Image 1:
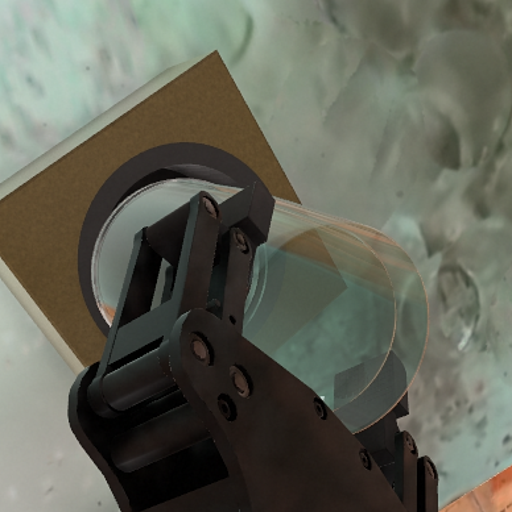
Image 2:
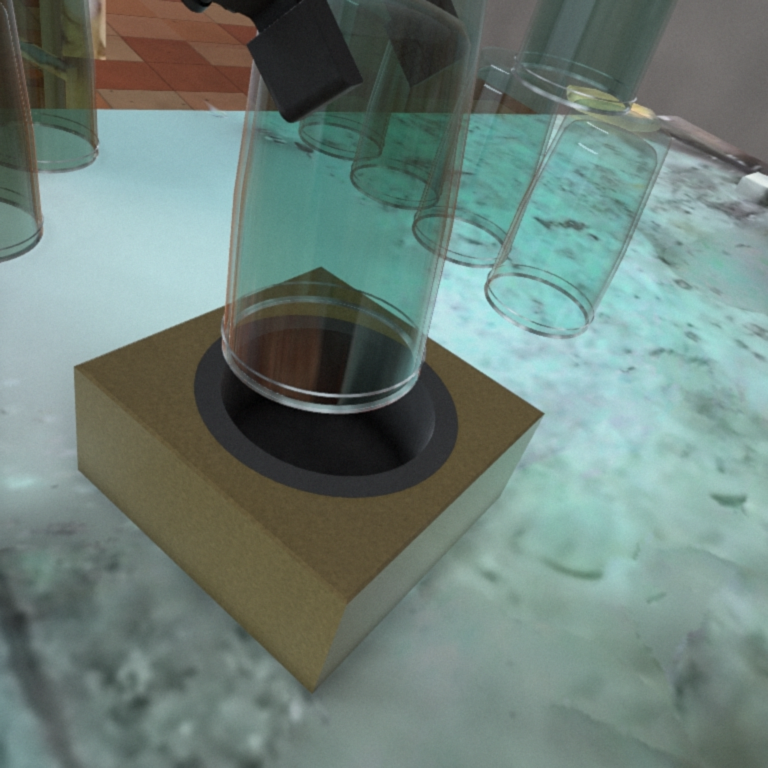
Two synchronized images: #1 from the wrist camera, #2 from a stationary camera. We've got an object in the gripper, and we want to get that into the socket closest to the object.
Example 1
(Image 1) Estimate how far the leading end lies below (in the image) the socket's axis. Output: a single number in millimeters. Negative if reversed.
4.4
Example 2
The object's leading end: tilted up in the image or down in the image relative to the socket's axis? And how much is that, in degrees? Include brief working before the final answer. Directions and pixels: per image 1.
Leading end at (178, 269)
50 mm back along its center line: (233, 292)
If it were straight, that would be at (244, 283)
The difference has a component of 10.8 px down in the image
At about 3.3 px/mm, that's 10.8 / 3.3 = 3.3 mm
Its back end leans asin(3.3 / 50) = 4° that way, so its leading end points up in the image
So: up, 4 degrees
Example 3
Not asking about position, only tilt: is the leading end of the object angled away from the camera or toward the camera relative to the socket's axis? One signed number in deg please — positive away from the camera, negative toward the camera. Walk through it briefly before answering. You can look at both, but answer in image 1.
If it were straight, the object would be seen about 24° from end-on
It's seen about 21° from end-on
Its back end leans 24 - 21 = 3° toward the camera, so its leading end points away from the camera
So: 3
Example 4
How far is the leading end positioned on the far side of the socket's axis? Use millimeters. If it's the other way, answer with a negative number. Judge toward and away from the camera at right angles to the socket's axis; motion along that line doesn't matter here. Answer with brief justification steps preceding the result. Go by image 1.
Image 1: leading end at (178, 269), socket at (189, 259)
Image 2: leading end at (323, 351), socket at (331, 394)
Let g be the gap along the axis, d the offset away from image 1's camera, and s the offset downward in image 1
s ≈ 4.4 mm
In image 1 it looks -3.3 mm out along the axis: 0.43 g + 0.9 d - 0.02 s = -3.3
In image 2 it looks 12.9 mm out along the axis: 0.76 g - 0.63 d - 0.13 s = 12.9
Solving: g = 10.6 mm, d = -8.6 mm
So: -8.6
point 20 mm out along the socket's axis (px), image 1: (212, 263)
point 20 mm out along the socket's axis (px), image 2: (344, 346)
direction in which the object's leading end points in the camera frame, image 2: [-0.18, 0.79, 0.58]
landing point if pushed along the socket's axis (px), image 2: (317, 375)
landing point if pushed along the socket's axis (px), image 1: (166, 266)
